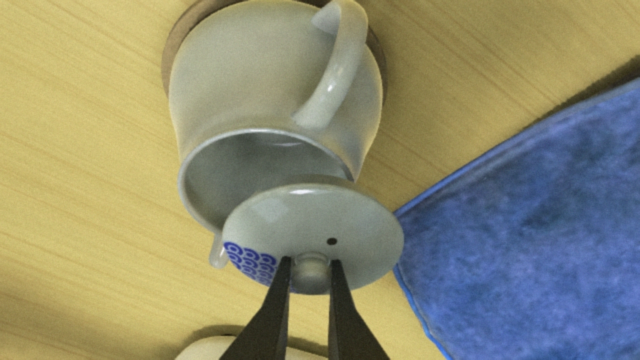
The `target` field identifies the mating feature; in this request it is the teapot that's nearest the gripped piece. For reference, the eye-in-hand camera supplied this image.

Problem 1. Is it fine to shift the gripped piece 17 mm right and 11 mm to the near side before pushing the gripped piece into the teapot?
Not yet. That move goes the wrong way. Move the gripped piece 17 mm left and 11 mm to the near side. Then slide it straight in.
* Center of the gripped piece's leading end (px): (313, 220)
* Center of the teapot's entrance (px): (266, 194)
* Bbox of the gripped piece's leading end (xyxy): [242, 171, 384, 261]
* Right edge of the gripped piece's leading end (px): (384, 225)
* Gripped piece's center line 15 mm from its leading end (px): (312, 254)
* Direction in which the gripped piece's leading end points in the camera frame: [0.02, -0.74, 0.68]
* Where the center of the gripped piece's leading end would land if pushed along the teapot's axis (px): (313, 218)
